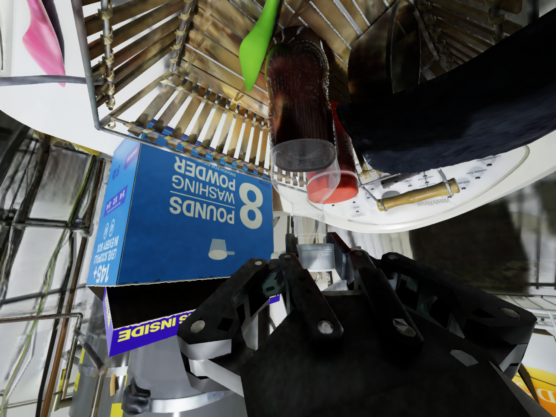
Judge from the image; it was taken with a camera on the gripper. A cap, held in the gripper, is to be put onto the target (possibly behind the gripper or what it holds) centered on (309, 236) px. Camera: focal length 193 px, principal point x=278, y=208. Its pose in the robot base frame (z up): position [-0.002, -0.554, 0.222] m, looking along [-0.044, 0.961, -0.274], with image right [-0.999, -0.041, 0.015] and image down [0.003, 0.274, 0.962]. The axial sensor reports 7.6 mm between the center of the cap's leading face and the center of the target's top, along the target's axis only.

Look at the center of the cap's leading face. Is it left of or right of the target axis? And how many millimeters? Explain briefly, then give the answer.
Leading end at x=313, y=244, target at x=309, y=236
Gap along the axis ≈ 7.6 mm
Pushed straight on, it lands at x=312, y=235
Its miss has a component of 3.0 px right
Scale that way ≈ 1.25 px/mm
Offset = 3.0 / 1.25 = 2.4 mm
=> 2.4 mm right
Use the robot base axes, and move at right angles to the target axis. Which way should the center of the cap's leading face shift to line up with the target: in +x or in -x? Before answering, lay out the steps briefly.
Move right ≈ -2.4 mm, along [-0.98, -0.21, 0.00]
Move away from the camera ≈ 3.6 mm, along [-0.21, 0.98, 0.00]
x: -2.4 × -0.98 + 3.6 × -0.21 = 1.6 mm
=> +x
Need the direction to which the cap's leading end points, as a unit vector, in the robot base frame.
[0.01, -0.02, -1.00]
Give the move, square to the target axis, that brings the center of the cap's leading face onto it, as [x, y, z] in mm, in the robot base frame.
[1.6, 4.1, 0.0]
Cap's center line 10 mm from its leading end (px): x=314, y=257
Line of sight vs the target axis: 82 deg
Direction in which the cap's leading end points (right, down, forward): [-0.02, -0.97, 0.26]
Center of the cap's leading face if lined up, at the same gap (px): x=310, y=245
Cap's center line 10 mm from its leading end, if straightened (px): x=314, y=257
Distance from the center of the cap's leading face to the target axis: 4.4 mm
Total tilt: 1 deg
